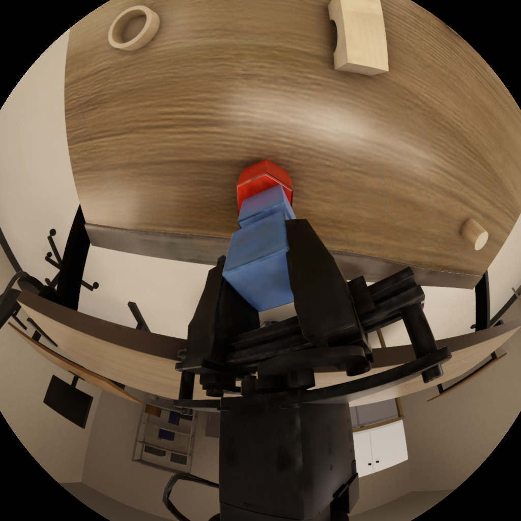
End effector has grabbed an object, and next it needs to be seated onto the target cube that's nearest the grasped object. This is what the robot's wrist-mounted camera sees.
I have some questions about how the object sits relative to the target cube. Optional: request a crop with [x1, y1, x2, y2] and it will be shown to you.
[200, 150, 340, 290]
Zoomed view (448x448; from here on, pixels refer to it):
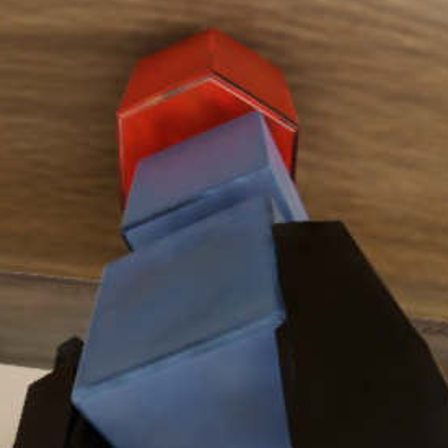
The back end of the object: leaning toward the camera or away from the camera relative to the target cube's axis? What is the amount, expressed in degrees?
Away, 1°
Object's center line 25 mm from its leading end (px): (224, 411)
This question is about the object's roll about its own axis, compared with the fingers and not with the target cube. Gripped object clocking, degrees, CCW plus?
-7°
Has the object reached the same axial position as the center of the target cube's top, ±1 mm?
No
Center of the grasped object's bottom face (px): (225, 300)
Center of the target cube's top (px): (227, 268)
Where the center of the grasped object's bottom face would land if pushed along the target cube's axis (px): (224, 268)
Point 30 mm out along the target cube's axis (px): (229, 387)
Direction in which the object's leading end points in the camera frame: [0.04, -0.65, 0.76]
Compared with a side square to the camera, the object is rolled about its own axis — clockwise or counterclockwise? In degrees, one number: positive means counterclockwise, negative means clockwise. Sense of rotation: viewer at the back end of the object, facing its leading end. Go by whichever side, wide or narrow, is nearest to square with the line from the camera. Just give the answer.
+27
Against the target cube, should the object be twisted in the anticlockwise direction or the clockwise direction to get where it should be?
clockwise
